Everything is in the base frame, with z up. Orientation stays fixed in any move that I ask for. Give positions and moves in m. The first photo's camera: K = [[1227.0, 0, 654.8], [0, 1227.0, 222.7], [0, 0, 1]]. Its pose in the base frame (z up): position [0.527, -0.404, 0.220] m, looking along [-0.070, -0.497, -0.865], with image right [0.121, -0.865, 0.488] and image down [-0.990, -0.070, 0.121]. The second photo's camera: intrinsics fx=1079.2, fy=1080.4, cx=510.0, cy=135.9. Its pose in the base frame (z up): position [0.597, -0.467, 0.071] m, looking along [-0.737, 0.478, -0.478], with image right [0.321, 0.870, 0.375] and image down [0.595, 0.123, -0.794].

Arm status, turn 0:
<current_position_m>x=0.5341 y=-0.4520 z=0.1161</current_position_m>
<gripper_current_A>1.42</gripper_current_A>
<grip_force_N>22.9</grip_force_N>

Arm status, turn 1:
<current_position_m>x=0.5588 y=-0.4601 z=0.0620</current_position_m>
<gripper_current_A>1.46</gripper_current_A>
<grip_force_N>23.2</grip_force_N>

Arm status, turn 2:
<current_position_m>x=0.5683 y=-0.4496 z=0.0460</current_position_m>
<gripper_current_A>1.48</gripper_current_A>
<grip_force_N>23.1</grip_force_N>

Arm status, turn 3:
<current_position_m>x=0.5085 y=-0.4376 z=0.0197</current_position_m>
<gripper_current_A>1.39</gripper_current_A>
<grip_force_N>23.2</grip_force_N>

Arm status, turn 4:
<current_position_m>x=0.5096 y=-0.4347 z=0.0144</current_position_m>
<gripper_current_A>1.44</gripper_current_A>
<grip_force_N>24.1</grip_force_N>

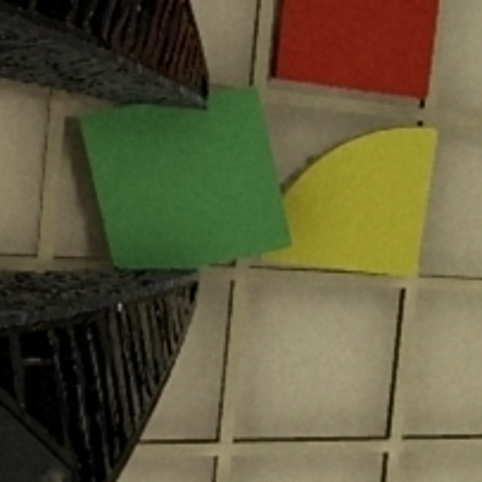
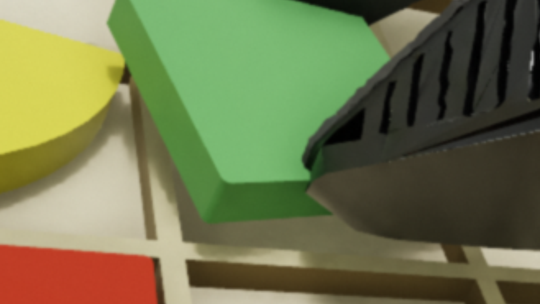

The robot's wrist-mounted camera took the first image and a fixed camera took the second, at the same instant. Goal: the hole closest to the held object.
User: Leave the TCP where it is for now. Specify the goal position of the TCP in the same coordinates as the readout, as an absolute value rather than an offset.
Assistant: x=0.5096 y=-0.4347 z=0.0144
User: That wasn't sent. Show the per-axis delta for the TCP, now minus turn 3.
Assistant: x=0.0011 y=0.0029 z=-0.0053
